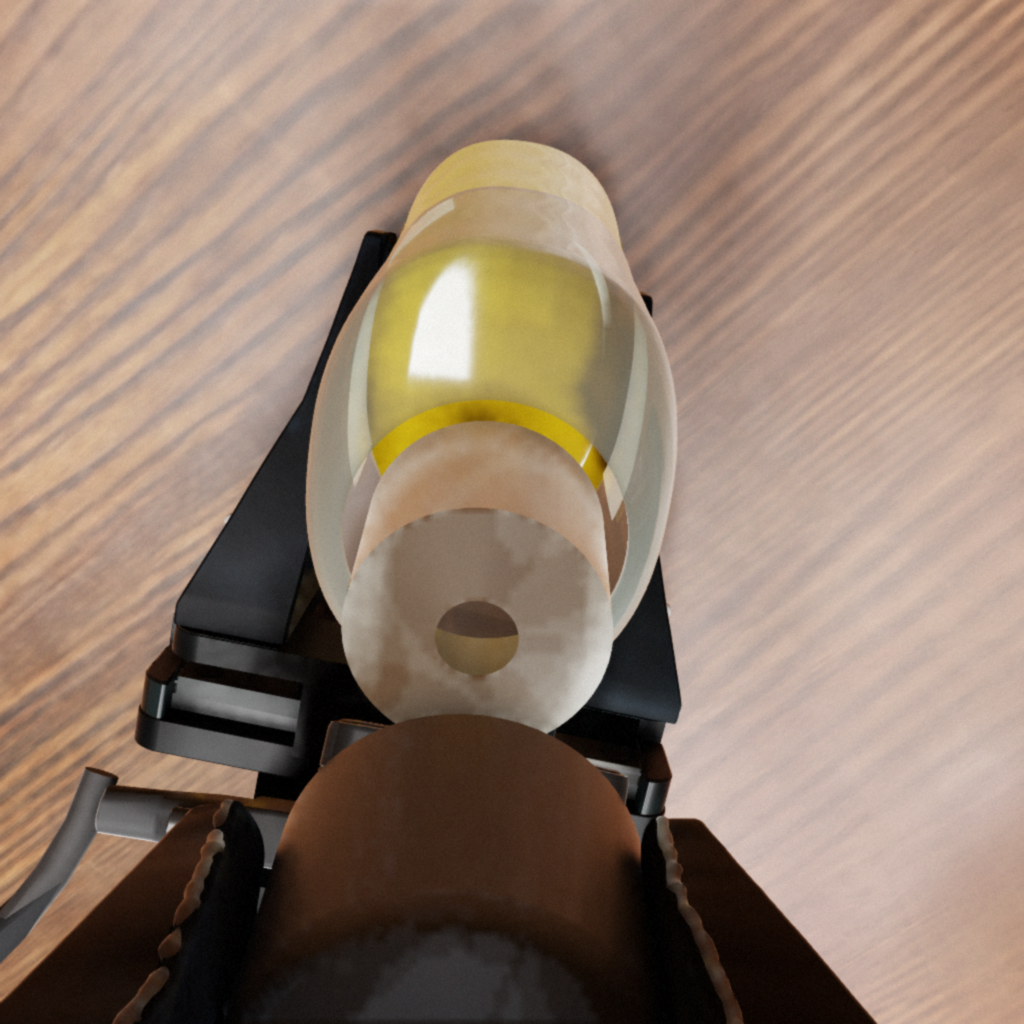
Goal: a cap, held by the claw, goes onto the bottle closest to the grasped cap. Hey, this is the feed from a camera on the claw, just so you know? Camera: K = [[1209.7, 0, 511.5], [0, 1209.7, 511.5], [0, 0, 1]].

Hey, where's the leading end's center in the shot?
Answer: [460, 881]

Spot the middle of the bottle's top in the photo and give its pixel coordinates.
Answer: [476, 638]

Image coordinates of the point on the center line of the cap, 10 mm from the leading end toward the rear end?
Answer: [455, 953]

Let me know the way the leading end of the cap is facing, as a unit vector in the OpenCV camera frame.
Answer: [0.00, -0.29, 0.96]

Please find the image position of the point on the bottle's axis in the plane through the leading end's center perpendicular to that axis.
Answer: [468, 733]

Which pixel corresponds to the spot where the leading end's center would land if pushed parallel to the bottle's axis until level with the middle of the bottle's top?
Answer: [469, 771]

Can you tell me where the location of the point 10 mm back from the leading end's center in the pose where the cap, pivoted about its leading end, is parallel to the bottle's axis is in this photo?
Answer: [454, 963]

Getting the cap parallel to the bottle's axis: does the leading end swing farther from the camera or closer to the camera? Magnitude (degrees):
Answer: 6° closer

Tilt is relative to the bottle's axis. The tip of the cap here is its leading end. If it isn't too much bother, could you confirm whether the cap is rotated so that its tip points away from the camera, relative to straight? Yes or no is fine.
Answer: Yes

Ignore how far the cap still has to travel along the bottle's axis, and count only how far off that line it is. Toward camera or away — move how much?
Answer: 15.1 mm toward the camera.

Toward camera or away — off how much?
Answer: 15.1 mm away from the camera.

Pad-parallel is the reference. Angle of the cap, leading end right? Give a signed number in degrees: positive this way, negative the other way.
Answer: 0

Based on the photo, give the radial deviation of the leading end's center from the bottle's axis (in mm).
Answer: 15.1
